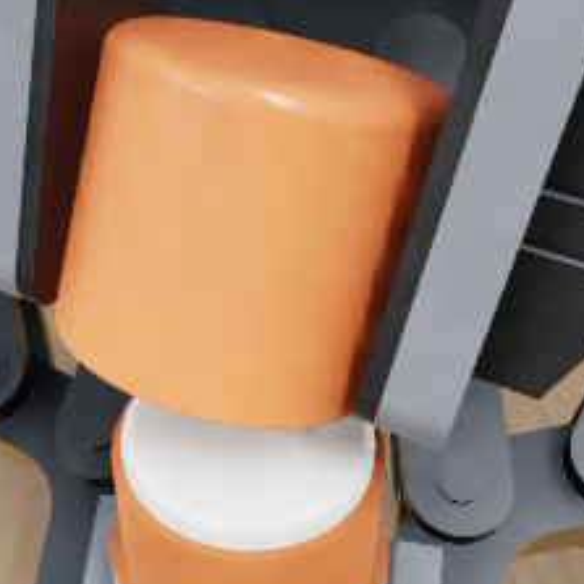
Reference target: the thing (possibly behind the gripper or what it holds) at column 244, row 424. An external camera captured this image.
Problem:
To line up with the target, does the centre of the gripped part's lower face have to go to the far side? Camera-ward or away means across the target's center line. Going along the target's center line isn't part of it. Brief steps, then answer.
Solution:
Lower end at (213, 340), target at (244, 424)
Gap along the axis ≈ 9.5 mm
Pushed straight on, it lands at (217, 416)
Its miss has a component of 8.0 px to the far side
Scale that way ≈ 8.3 px/mm
Offset = 8.0 / 8.3 = 1.0 mm
So: no
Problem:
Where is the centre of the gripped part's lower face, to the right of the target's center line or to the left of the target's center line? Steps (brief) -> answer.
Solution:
Lower end at (213, 340), target at (244, 424)
Gap along the axis ≈ 9.5 mm
Pushed straight on, it lands at (217, 416)
Its miss has a component of 27.3 px left
Scale that way ≈ 11.1 px/mm
Offset = 27.3 / 11.1 = 2.5 mm
So: left
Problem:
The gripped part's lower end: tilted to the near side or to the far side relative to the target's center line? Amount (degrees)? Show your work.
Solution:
If it were straight, the gripped part would be seen about 47° from end-on
It's seen about 65° from end-on
Its tail end leans 65 - 47 = 18° to the far side, so its lower end points to the near side
So: near side, 18 degrees
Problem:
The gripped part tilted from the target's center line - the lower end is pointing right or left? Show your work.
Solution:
Lower end at (213, 340)
20 mm back along its center line: (269, 114)
If it were straight, that would be at (203, 138)
The difference has a component of 67.5 px right
At about 13.36 px/mm, that's 67.5 / 13.36 = 5.1 mm
Its tail end leans asin(5.1 / 20) = 15° that way, so its lower end points left
So: left
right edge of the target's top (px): (373, 421)
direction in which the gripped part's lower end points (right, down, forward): [-0.19, 0.91, 0.36]
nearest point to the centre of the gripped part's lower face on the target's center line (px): (242, 347)
